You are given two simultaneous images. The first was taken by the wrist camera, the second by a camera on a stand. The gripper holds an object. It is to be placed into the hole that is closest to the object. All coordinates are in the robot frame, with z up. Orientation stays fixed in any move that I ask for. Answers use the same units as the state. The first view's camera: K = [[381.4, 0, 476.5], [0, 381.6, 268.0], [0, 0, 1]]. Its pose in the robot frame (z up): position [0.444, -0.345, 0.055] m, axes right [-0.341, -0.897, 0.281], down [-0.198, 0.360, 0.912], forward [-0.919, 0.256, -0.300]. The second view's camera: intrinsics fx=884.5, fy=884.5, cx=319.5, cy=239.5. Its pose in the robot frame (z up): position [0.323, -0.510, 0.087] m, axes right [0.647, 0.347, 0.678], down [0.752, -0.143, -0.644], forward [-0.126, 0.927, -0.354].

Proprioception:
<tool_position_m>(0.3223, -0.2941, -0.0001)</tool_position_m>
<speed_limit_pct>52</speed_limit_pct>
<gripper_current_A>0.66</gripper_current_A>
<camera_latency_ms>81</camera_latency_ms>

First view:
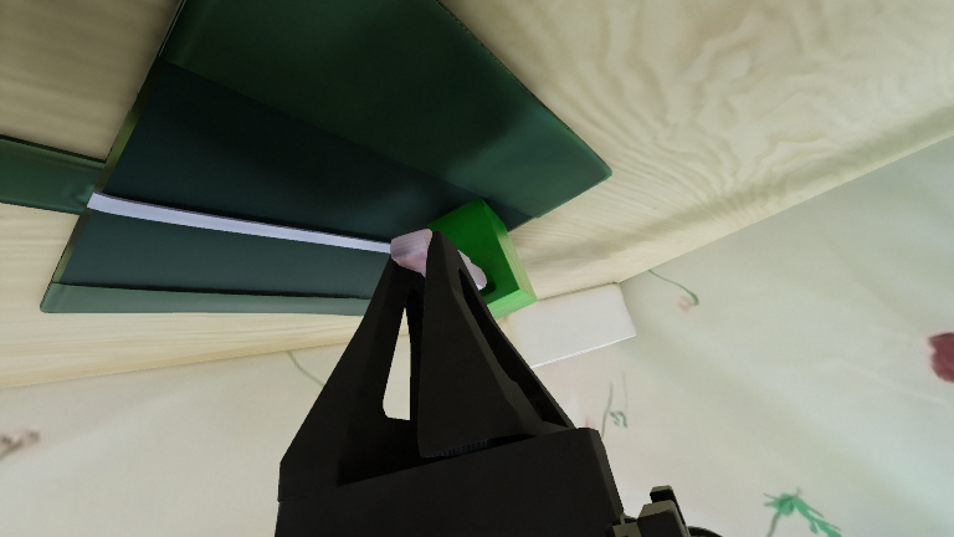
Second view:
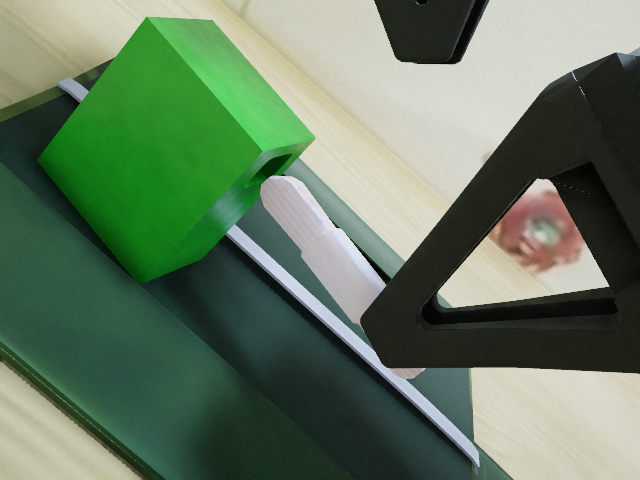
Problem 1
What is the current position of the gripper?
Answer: (0.3223, -0.2941, -0.0001)
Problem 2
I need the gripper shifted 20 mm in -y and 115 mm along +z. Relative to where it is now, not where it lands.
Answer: (0.0000, -0.0200, 0.1150)
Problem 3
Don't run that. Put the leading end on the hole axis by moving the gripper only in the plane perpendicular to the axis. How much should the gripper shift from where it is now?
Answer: (0.0000, -0.0015, 0.0016)
